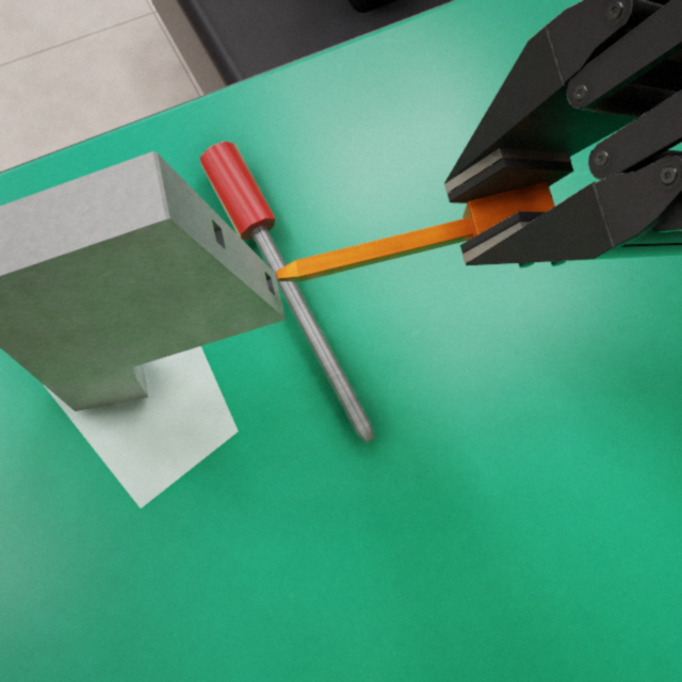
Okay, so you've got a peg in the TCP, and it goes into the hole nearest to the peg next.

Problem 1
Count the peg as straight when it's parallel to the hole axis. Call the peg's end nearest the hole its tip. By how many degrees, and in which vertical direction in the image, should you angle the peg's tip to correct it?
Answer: 4° down
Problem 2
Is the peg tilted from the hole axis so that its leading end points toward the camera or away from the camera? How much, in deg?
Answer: 8° toward
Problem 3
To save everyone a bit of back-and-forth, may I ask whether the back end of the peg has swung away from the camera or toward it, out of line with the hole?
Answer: Away
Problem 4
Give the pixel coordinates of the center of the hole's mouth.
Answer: x=270, y=283
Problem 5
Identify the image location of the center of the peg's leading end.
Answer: x=276, y=276
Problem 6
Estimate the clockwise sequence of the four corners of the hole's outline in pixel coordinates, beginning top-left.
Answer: x=264, y=271, x=271, y=277, x=275, y=296, x=268, y=290
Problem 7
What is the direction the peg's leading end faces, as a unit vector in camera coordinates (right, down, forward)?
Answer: [-0.97, 0.24, 0.01]
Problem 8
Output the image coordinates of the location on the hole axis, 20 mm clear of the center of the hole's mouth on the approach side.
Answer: x=338, y=261
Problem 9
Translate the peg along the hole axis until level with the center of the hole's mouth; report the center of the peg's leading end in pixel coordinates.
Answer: x=267, y=279
